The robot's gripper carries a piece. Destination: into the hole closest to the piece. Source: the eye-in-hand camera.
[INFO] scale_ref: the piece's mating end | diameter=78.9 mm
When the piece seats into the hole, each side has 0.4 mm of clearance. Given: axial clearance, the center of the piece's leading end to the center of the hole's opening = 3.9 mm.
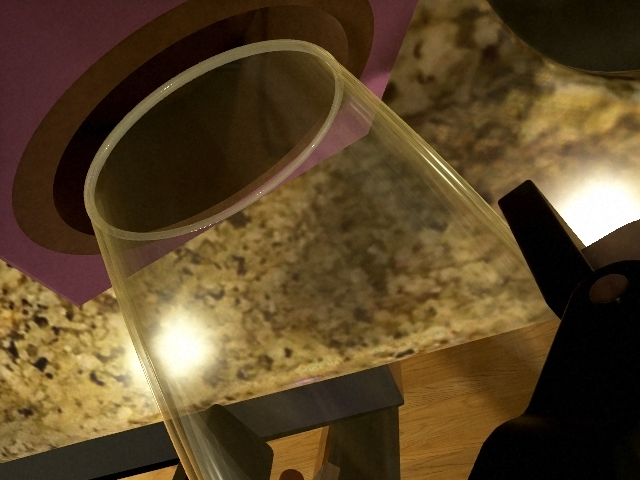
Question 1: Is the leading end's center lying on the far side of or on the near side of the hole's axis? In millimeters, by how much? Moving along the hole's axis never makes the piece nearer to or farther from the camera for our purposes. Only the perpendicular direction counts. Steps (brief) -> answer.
Leading end at (223, 150), hole at (215, 138)
Gap along the axis ≈ 3.9 mm
Pushed straight in, it lands at (214, 138)
Its miss has a component of 0.9 px to the near side
Scale that way ≈ 1.84 px/mm
Offset = 0.9 / 1.84 = 0.5 mm
Answer: Near side, 0.5 mm
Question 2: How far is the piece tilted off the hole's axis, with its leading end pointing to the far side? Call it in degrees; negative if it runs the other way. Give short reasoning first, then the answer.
If it were straight, the piece would be seen about 66° from end-on
It's seen about 62° from end-on
Its back end leans 66 - 62 = 4° to the near side, so its leading end points to the far side
Answer: 4
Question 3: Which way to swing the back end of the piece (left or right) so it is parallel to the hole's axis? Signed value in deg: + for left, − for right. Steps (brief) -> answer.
Leading end at (223, 150)
50 mm back along its center line: (336, 322)
If it were straight, that would be at (342, 320)
The difference has a component of 6.1 px left
At about 4.51 px/mm, that's 6.1 / 4.51 = 1.4 mm
Its back end leans asin(1.4 / 50) = 2° that way, so its leading end points right
Answer: -2
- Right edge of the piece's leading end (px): (340, 73)
